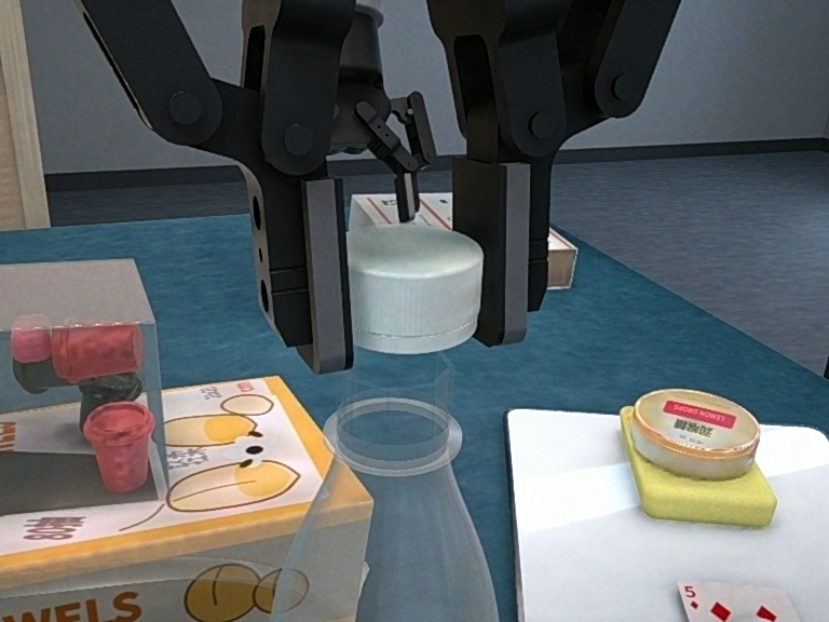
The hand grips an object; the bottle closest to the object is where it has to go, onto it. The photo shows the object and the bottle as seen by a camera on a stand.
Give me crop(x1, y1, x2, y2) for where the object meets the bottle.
crop(240, 180, 480, 420)
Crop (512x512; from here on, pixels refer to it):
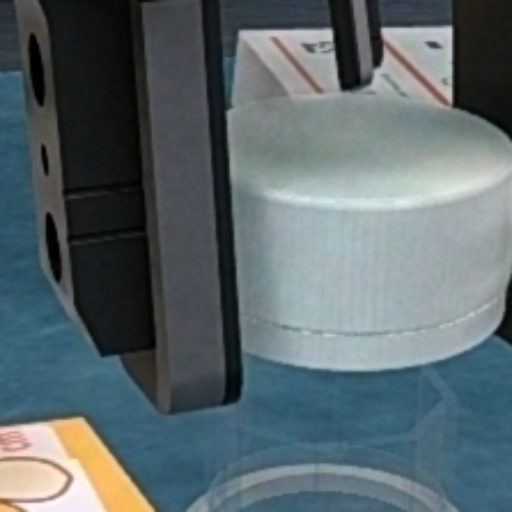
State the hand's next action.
Move the object 1 mm left and 3 mm to the far side. Then push it straight on.
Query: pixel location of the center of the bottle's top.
[330, 390]
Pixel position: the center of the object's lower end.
[348, 302]
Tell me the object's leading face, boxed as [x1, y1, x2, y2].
[191, 242, 504, 372]
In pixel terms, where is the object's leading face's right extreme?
[504, 306]
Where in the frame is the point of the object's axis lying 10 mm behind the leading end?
[350, 206]
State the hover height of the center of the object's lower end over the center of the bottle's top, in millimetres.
11 mm
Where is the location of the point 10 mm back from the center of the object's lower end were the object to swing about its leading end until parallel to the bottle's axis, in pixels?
[351, 205]
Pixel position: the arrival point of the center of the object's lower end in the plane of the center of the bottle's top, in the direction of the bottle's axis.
[344, 402]
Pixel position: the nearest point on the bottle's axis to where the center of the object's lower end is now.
[334, 290]
